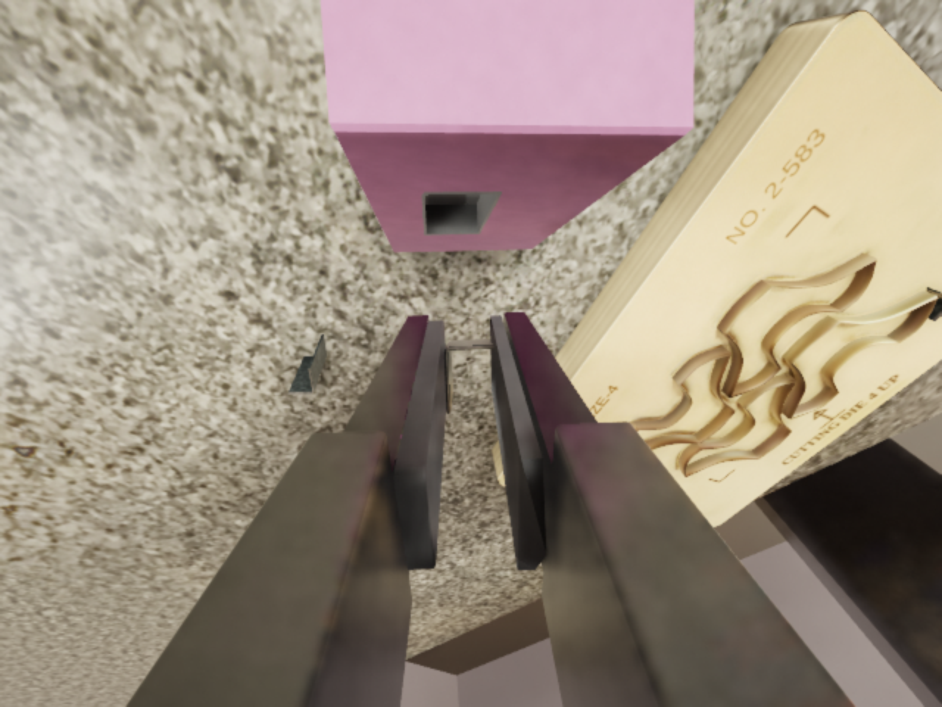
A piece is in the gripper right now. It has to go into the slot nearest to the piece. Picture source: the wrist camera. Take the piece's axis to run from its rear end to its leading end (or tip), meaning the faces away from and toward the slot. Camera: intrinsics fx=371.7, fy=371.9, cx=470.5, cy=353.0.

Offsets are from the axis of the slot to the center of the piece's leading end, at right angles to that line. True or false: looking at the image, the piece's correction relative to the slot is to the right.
False
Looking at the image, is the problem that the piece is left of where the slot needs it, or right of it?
It's right of it.
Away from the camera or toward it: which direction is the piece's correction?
Away from the camera.
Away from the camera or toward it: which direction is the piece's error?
Toward the camera.
